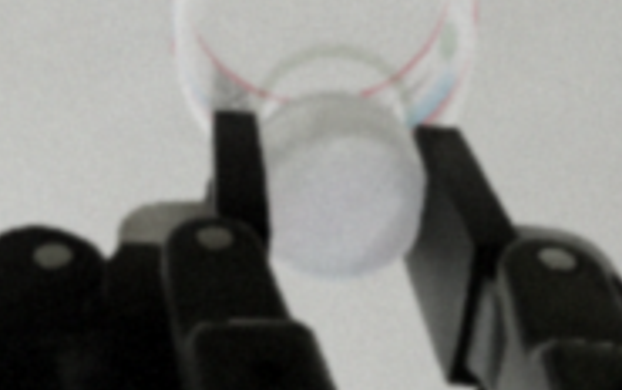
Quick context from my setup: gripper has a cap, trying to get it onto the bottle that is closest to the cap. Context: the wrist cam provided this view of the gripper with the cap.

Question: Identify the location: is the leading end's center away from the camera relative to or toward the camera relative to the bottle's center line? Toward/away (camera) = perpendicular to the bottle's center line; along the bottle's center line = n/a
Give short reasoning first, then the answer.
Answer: Leading end at [329, 172], bottle at [336, 149]
Gap along the axis ≈ 1.9 mm
Pushed straight on, it lands at [328, 166]
Its miss has a component of 16.4 px away from the camera
Scale that way ≈ 5.59 px/mm
Offset = 16.4 / 5.59 = 2.9 mm
Answer: away
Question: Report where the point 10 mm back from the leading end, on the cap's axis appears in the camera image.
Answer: [336, 202]
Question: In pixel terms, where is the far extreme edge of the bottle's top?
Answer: [343, 211]
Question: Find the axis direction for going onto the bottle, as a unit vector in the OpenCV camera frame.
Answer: [0.09, -0.35, 0.93]
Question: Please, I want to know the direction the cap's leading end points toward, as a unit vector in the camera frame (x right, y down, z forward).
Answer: [0.03, -0.34, 0.94]
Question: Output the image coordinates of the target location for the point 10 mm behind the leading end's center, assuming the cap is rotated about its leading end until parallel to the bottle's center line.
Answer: [332, 202]
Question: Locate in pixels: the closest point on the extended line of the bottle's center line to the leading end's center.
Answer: [337, 154]
